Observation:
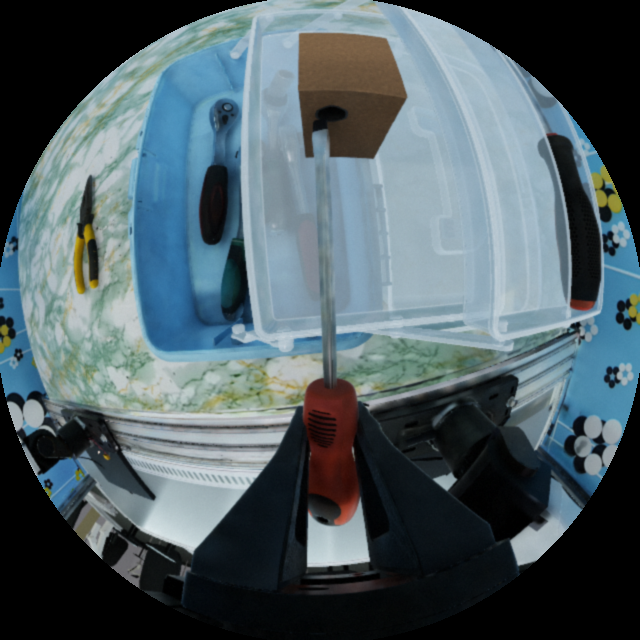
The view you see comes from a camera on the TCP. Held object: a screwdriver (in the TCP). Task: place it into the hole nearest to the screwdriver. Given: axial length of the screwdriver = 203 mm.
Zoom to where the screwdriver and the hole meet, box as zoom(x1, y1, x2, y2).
zoom(260, 80, 360, 180)
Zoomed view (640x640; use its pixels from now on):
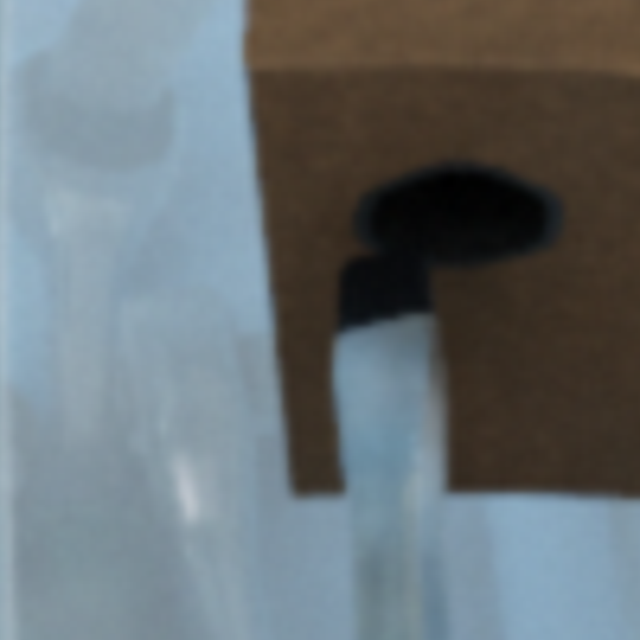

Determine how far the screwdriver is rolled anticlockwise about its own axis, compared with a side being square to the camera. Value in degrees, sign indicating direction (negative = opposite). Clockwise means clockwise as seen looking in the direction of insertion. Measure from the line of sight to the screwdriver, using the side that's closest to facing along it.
22

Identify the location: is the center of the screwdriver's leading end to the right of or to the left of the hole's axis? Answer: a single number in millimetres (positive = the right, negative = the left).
-5
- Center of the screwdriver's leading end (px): [382, 255]
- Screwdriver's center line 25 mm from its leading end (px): [403, 607]
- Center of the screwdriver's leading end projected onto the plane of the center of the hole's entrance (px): [380, 224]
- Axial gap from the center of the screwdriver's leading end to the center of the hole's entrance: 3 mm
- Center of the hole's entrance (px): [459, 220]
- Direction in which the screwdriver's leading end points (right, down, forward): [-0.04, -0.97, -0.23]

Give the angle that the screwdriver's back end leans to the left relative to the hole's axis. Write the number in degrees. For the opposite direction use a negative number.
0

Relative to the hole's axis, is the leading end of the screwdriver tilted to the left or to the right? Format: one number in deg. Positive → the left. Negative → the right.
0
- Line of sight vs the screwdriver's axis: 52°
